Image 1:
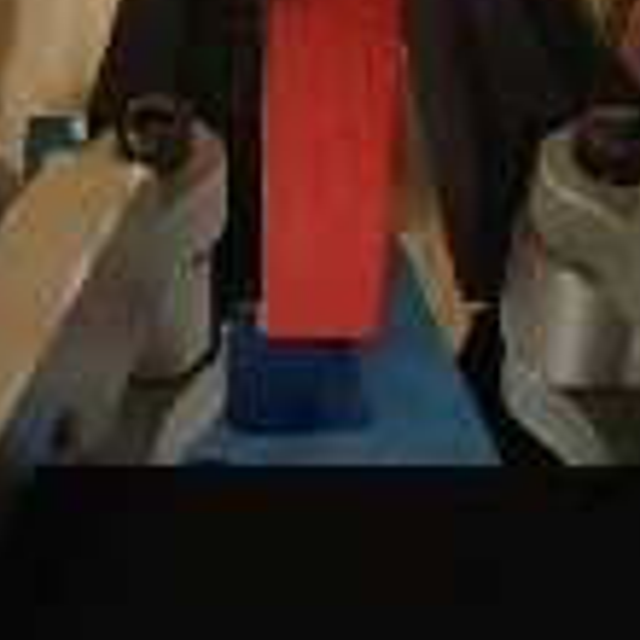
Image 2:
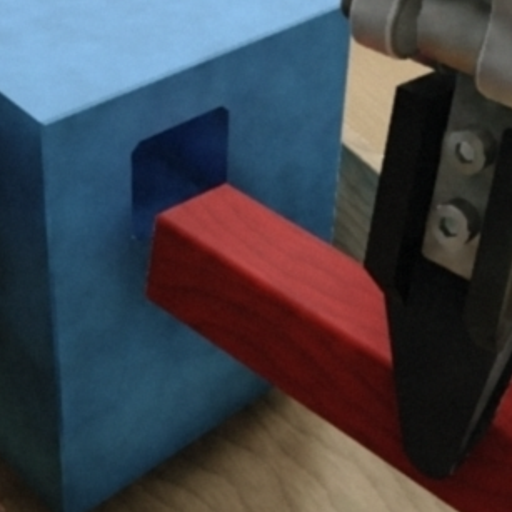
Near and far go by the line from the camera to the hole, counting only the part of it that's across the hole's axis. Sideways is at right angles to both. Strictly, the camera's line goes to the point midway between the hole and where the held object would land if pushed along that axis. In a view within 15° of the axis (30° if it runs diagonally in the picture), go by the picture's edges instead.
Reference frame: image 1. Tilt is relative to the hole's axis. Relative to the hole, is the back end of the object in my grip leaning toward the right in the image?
No

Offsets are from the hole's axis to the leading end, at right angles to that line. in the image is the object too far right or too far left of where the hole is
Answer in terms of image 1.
too far right

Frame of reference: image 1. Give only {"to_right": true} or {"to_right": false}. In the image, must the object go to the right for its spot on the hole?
{"to_right": false}

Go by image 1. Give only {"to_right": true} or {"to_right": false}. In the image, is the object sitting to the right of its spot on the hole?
{"to_right": true}

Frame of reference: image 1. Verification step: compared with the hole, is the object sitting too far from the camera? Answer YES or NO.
YES

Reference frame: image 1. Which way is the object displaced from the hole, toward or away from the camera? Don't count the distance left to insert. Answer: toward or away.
away

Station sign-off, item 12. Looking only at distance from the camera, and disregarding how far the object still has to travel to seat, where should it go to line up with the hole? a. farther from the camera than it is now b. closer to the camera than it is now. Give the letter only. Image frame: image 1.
b

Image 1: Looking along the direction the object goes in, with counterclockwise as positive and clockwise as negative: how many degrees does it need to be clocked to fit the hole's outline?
8.1°

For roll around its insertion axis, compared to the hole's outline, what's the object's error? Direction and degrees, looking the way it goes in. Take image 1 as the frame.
Clockwise 8.1°

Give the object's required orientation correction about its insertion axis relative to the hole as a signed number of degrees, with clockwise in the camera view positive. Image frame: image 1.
-8.1°
